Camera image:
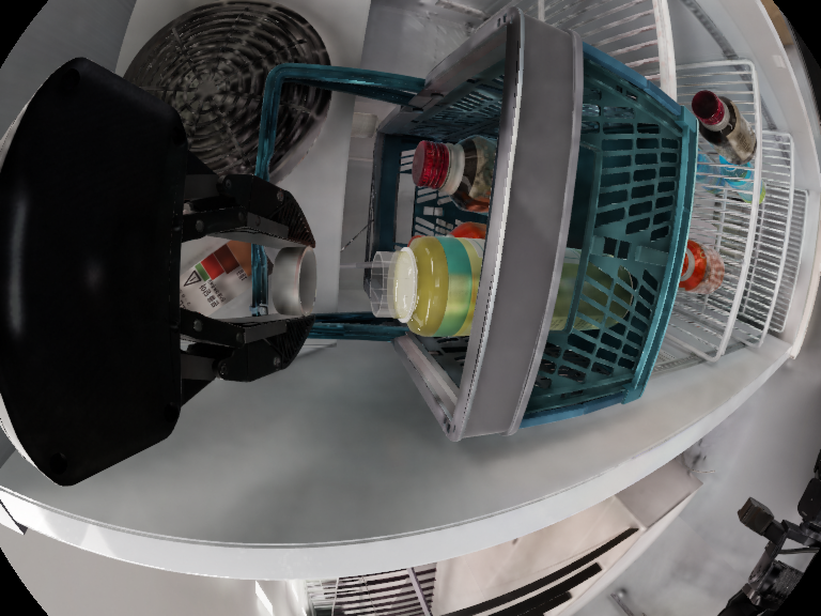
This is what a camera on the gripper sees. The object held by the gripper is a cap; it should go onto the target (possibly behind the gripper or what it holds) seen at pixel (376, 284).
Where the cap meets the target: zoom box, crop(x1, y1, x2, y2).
crop(260, 200, 420, 360)
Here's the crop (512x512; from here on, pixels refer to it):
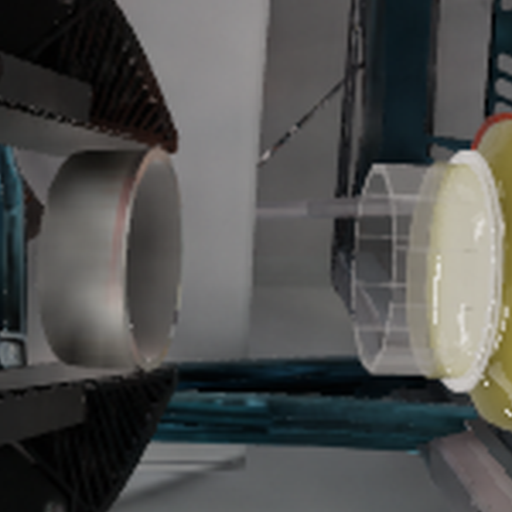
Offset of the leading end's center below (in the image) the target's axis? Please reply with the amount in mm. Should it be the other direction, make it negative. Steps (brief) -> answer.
Leading end at (156, 260), target at (371, 268)
Gap along the axis ≈ 34.4 mm
Pushed straight on, it lands at (346, 264)
Its miss has a component of 2.6 px up in the image
Scale that way ≈ 5.85 px/mm
Offset = 2.6 / 5.85 = 0.4 mm
Answer: -0.4
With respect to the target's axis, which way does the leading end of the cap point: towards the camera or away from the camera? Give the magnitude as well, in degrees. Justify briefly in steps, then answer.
If it were straight, the cap would be seen about 90° from end-on
It's seen about 106° from end-on
Its rear end leans 106 - 90 = 16° away from the camera, so its leading end points towards the camera
Answer: 16 deg towards
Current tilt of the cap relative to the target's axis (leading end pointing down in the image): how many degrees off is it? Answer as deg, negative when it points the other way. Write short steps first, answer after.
Leading end at (156, 260)
10 mm back along its center line: (103, 258)
If it were straight, that would be at (100, 259)
The difference has a component of 0.4 px up in the image
At about 5.65 px/mm, that's 0.4 / 5.65 = 0.1 mm
Its rear end leans asin(0.1 / 10) = 1° that way, so its leading end points down in the image
Answer: +1
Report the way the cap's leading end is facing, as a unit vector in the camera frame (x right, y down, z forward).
[1.00, 0.04, 0.04]
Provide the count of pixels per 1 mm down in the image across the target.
6.2
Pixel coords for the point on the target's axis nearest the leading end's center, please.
(155, 262)
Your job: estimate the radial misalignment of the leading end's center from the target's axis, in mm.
22.9
